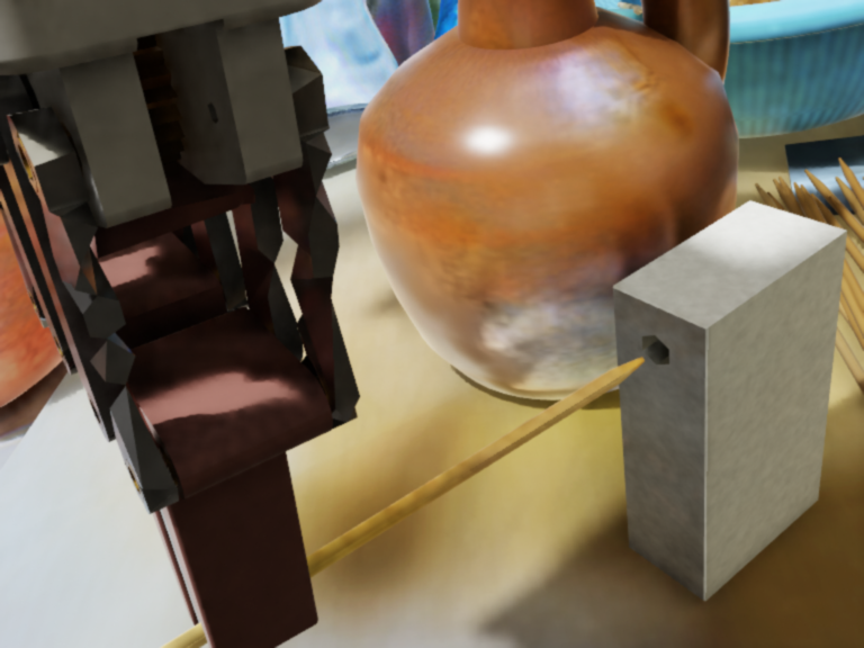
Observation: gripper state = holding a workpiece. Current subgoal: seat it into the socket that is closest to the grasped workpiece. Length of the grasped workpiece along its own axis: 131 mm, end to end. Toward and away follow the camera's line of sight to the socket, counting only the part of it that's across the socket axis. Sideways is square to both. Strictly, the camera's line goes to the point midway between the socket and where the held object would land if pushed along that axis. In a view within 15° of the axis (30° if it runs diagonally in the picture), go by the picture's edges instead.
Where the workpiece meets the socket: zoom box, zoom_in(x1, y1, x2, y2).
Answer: zoom_in(550, 300, 690, 440)
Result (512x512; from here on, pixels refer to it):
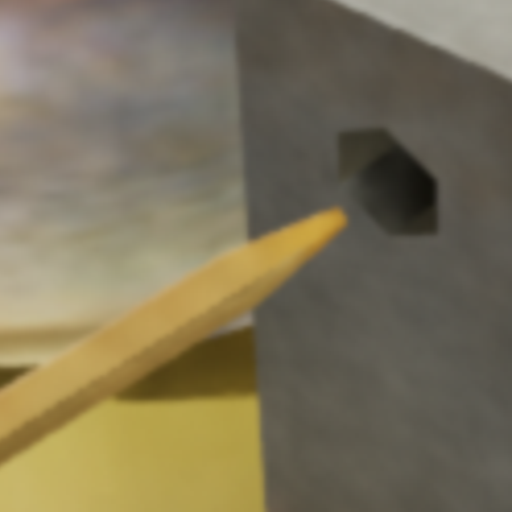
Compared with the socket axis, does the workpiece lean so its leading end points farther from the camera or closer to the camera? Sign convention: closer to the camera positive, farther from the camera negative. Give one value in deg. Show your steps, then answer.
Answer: Leading end at (339, 216)
20 mm back along its center line: (114, 355)
If it were straight, that would be at (128, 361)
The difference has a component of 8.2 px farther from the camera
At about 8.0 px/mm, that's 8.2 / 8.0 = 1.0 mm
Its tail end leans asin(1.0 / 20) = 3° that way, so its leading end points closer to the camera
=> +3
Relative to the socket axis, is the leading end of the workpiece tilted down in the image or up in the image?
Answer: down
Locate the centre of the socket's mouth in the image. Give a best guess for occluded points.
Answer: (387, 182)
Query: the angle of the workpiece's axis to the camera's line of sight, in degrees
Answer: 57 degrees
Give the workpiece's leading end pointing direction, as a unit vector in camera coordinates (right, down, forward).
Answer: [0.82, -0.44, 0.38]
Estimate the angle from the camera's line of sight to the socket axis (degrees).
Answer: 54 degrees
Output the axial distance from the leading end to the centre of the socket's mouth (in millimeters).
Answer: 5.4 mm
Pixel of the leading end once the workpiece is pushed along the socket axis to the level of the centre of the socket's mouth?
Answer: (393, 179)
